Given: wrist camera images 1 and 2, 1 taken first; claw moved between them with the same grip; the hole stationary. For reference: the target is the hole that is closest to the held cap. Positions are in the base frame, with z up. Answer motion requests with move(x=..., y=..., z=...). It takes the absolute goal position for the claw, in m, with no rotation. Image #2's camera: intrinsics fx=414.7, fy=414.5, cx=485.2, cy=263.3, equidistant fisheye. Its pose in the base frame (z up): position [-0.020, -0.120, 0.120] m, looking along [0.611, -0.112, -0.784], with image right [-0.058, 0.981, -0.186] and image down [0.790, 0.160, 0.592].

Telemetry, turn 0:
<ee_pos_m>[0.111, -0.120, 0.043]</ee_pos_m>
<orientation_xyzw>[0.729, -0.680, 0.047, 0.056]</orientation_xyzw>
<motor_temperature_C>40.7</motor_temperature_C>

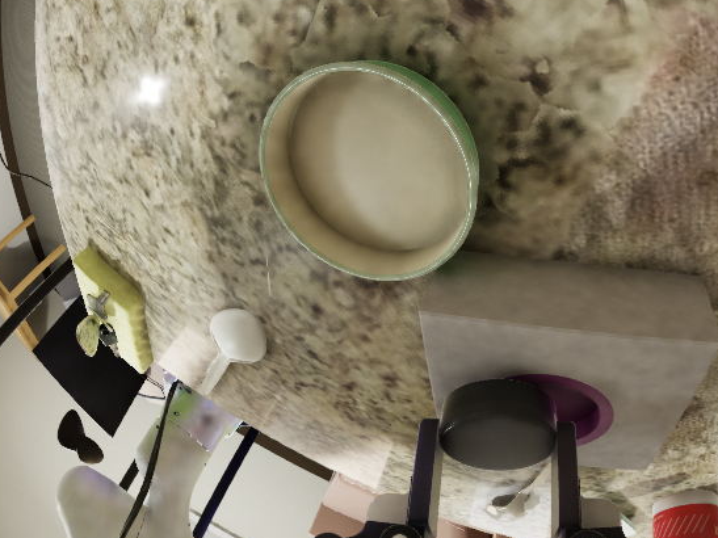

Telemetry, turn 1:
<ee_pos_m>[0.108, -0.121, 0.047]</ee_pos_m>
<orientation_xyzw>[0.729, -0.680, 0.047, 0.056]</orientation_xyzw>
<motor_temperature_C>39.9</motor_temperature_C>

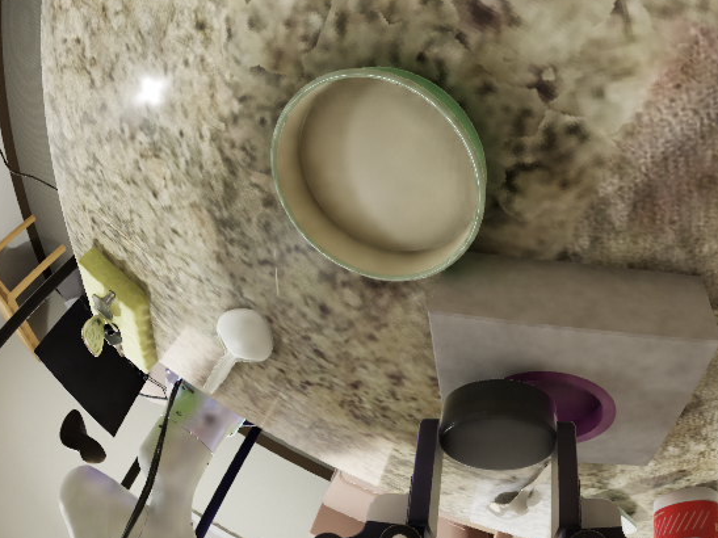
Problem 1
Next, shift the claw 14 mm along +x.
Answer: move(x=0.122, y=-0.121, z=0.047)
